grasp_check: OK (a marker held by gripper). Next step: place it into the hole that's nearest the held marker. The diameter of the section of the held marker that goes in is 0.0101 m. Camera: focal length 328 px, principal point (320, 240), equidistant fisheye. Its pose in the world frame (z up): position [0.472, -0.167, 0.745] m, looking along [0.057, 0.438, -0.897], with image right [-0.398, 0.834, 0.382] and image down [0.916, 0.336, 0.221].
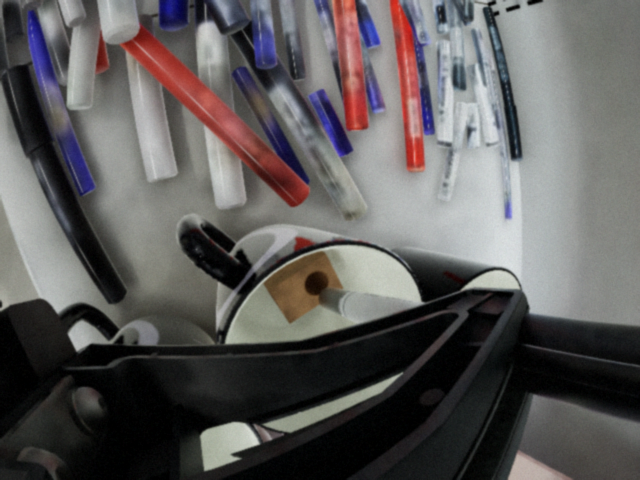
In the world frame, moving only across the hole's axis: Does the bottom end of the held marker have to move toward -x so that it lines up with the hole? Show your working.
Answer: Move to the right ≈ 5.8 mm, along [-0.43, 0.90, 0.00]
Move toward the bottom of the picture ≈ 4.3 mm, along [0.90, 0.43, 0.00]
x: 5.8 × -0.43 + 4.3 × 0.9 = 1.4 mm
Answer: no
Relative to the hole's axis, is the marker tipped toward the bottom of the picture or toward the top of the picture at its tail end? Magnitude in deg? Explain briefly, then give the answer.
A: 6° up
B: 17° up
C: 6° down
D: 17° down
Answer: Leading end at (328, 298)
50 mm back along its center line: (380, 313)
If it were straight, that would be at (391, 354)
The difference has a component of 41.0 px toward the top of the picture
At about 2.73 px/mm, that's 41.0 / 2.73 = 15.0 mm
Its tail end leans asin(15.0 / 50) = 17° that way, so its leading end points toward the bottom of the picture
Answer: B
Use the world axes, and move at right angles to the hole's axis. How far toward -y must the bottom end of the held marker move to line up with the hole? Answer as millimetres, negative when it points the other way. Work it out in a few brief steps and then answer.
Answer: Move to the right ≈ 5.8 mm, along [-0.43, 0.90, 0.00]
Move toward the bottom of the picture ≈ 4.3 mm, along [0.90, 0.43, 0.00]
y: 5.8 × 0.9 + 4.3 × 0.43 = 7.1 mm
Answer: -7.1
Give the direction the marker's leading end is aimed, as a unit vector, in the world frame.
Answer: [0.23, 0.20, -0.95]
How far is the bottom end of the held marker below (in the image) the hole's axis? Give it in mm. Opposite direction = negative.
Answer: -4.3
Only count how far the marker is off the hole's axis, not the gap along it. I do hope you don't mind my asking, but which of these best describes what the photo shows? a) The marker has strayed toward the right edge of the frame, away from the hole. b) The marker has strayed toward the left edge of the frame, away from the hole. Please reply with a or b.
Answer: b
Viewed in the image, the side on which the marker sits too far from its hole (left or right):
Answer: Left
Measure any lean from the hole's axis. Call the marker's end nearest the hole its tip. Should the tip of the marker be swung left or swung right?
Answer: It should be swung left.
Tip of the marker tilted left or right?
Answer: Right
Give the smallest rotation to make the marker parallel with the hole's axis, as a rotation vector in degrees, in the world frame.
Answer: [-12, 14, 0]
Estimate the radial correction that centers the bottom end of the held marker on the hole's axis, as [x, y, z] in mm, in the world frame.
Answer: [1.4, 7.0, 0.0]
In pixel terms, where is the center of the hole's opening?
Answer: (316, 283)
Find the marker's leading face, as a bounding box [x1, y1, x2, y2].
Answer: [318, 286, 339, 309]
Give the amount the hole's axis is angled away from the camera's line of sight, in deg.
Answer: 30
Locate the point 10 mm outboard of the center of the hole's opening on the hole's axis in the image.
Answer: (324, 290)
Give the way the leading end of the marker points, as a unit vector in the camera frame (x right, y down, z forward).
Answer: [-0.29, 0.07, 0.96]
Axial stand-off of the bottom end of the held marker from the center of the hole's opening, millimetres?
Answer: 28.9 mm
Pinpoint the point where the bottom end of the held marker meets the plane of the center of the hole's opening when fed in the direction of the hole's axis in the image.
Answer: (306, 277)
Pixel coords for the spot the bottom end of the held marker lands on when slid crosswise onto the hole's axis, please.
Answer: (340, 304)
